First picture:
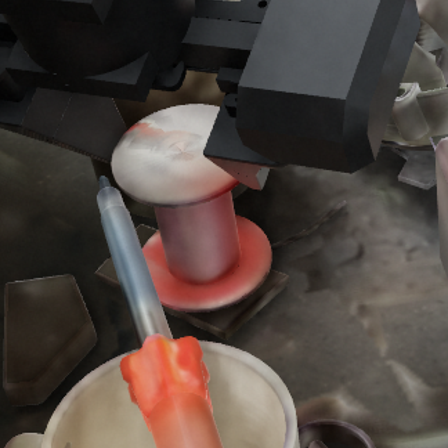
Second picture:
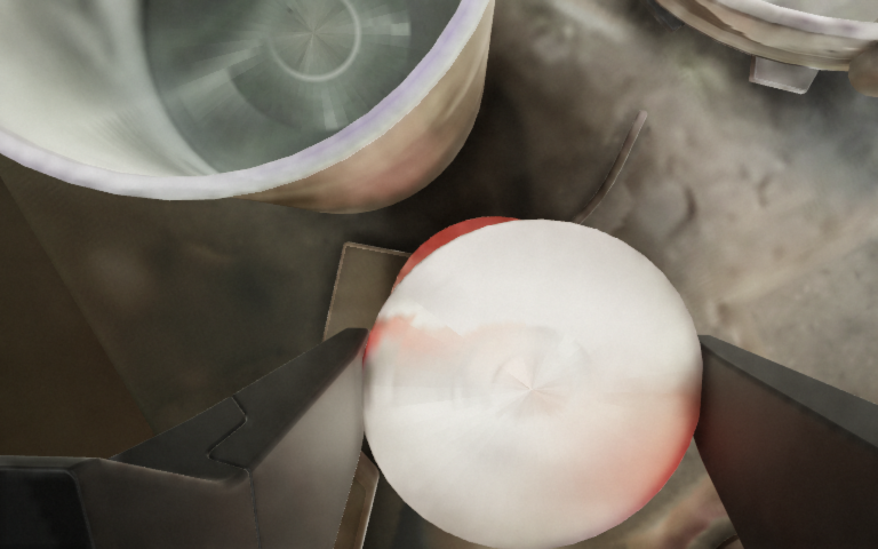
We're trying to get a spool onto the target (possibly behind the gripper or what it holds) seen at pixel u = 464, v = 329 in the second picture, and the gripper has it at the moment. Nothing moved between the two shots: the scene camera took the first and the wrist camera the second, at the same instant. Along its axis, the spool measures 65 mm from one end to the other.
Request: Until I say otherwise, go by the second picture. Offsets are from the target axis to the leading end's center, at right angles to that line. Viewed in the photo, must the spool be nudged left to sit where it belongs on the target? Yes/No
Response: Yes
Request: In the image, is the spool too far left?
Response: No
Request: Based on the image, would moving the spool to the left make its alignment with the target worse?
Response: No
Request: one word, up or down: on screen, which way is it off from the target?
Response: up
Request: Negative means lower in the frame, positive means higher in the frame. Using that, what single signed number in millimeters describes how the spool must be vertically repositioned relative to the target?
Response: -3.5 mm
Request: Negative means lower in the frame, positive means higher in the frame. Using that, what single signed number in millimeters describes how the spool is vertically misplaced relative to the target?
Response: +3.5 mm
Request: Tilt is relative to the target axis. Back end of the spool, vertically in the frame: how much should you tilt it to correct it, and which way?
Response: 2°, up
